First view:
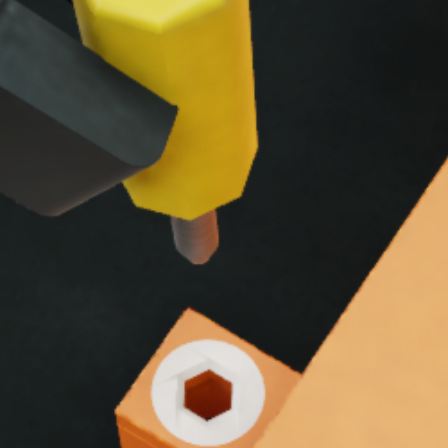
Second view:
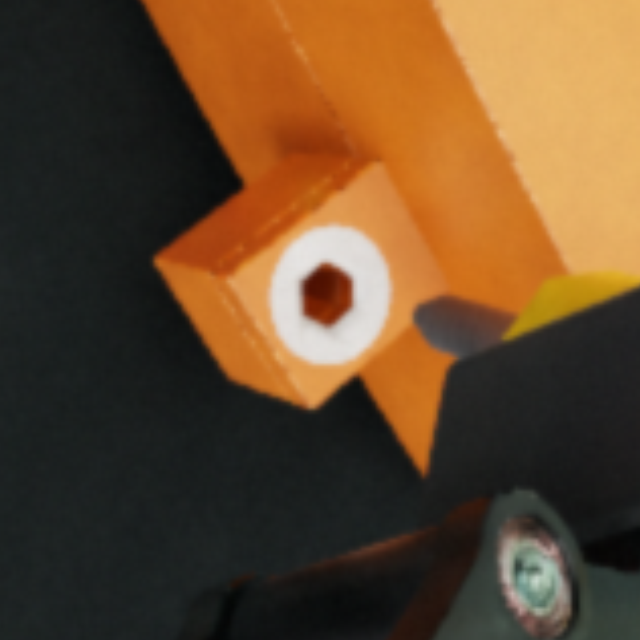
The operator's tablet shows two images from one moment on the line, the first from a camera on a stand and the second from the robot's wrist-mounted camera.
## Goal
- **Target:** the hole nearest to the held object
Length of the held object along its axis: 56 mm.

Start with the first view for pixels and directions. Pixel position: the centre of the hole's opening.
(207, 392)
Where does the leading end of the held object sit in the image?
(199, 256)
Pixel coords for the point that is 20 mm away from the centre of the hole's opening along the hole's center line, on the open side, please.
(207, 334)
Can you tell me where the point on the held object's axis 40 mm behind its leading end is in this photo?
(170, 59)
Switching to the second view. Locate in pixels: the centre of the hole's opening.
(331, 295)
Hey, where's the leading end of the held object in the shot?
(422, 314)
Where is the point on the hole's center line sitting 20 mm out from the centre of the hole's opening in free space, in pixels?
(433, 318)
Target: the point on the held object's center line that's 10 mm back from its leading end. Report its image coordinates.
(484, 335)
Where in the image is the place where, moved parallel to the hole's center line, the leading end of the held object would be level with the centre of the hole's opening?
(278, 282)
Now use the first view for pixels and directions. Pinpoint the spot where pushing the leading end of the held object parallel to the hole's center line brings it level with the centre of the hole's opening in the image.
(200, 346)
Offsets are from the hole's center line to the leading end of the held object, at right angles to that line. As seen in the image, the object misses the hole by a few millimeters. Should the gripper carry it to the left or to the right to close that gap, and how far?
To the right, 0.9 mm
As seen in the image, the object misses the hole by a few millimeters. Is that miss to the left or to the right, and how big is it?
To the left, 0.9 mm
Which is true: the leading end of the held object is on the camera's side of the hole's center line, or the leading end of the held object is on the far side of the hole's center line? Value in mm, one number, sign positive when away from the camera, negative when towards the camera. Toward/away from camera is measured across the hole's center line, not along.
6.6
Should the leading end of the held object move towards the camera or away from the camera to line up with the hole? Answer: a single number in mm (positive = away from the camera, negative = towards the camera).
-6.6
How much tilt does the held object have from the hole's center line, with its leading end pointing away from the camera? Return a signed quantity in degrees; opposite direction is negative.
-1
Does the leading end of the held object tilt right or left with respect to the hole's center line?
Right
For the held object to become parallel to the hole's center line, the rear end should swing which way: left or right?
Right
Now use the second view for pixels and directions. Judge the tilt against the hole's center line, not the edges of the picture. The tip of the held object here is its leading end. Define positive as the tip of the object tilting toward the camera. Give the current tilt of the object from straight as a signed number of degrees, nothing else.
-2
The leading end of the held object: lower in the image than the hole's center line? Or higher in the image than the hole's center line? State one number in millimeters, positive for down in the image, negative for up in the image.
-0.1
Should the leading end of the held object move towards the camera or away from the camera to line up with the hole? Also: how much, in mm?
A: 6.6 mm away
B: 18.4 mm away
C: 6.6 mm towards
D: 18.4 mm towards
A
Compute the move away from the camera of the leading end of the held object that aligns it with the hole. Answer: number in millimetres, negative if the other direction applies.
6.6
